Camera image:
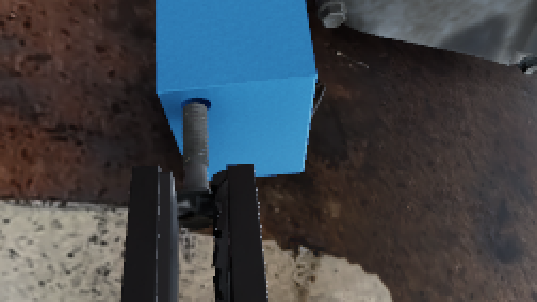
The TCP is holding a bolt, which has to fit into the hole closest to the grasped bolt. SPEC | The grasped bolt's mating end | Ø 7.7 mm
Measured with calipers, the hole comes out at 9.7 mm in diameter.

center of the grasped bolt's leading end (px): (194,110)
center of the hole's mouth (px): (196,105)
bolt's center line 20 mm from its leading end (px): (195,167)
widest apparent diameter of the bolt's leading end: 25 px
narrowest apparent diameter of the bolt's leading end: 14 px
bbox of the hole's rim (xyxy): [180, 97, 211, 113]
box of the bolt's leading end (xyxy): [182, 103, 207, 116]
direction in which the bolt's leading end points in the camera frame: [-0.02, -0.88, 0.47]
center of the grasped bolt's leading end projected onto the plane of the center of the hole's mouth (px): (194,105)

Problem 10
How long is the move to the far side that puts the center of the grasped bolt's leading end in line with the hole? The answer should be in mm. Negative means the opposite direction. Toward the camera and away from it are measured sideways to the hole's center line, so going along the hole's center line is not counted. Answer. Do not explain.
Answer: 0.3

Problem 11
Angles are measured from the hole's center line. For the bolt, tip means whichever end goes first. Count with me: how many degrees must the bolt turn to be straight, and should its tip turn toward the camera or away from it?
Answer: 4 degrees, toward the camera.

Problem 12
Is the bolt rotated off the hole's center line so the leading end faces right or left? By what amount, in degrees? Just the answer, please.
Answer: right, 1°

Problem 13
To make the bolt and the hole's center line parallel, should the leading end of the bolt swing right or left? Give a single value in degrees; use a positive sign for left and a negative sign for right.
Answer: 1
